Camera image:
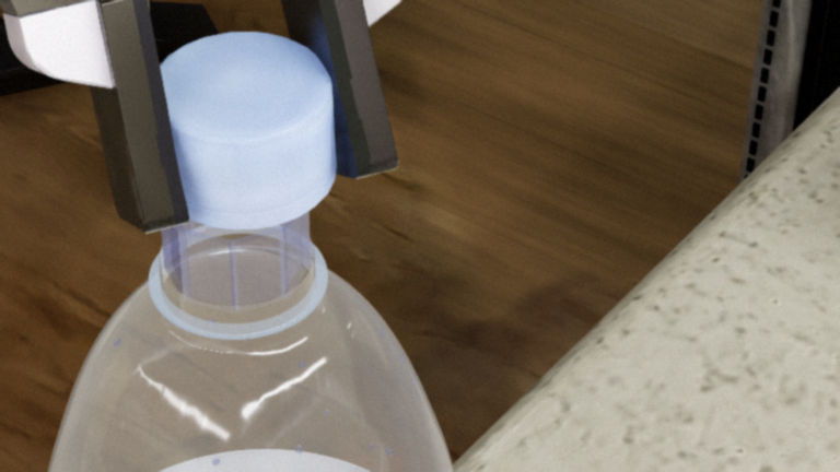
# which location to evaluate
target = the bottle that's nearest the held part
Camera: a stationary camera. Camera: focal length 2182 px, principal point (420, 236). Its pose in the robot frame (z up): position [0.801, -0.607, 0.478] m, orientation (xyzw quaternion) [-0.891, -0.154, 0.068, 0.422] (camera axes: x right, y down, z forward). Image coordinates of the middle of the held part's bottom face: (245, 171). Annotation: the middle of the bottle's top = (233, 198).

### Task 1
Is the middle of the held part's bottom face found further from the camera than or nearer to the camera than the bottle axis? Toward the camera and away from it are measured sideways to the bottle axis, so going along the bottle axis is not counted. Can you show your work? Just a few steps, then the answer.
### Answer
Leading end at (245, 171), bottle at (233, 198)
Gap along the axis ≈ 3.9 mm
Pushed straight on, it lands at (246, 189)
Its miss has a component of 7.8 px further from the camera
Scale that way ≈ 3.71 px/mm
Offset = 7.8 / 3.71 = 2.1 mm
Final answer: further

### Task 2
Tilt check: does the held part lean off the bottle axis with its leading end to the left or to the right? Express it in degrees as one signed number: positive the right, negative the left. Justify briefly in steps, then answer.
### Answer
Leading end at (245, 171)
10 mm back along its center line: (242, 124)
If it were straight, that would be at (243, 122)
The difference has a component of 0.5 px to the left
At about 6.15 px/mm, that's 0.5 / 6.15 = 0.1 mm
Its rear end leans asin(0.1 / 10) = 1° that way, so its leading end points to the right
Final answer: 1

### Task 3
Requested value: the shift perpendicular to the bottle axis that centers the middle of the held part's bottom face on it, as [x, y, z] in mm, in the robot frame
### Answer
[-1.2, -2.9, 0.0]

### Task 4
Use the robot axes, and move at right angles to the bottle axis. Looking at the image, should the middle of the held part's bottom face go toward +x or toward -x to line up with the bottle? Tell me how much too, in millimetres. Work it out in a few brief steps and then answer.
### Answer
Move to the right ≈ -2.3 mm, along [0.91, 0.42, 0.00]
Move further from the camera ≈ -2.1 mm, along [-0.42, 0.91, 0.00]
x: -2.3 × 0.91 + -2.1 × -0.42 = -1.2 mm
Final answer: 1.2 mm -x

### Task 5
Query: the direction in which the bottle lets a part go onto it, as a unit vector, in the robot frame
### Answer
[0.00, 0.00, -1.00]

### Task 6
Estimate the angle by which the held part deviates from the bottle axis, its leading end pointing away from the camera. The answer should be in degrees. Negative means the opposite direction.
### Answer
2

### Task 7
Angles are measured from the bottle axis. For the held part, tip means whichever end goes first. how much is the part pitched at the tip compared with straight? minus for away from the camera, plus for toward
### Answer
-2°
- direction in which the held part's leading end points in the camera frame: [0.00, 0.75, 0.66]
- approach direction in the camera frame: [-0.01, 0.77, 0.64]
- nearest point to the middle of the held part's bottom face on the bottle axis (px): (232, 179)
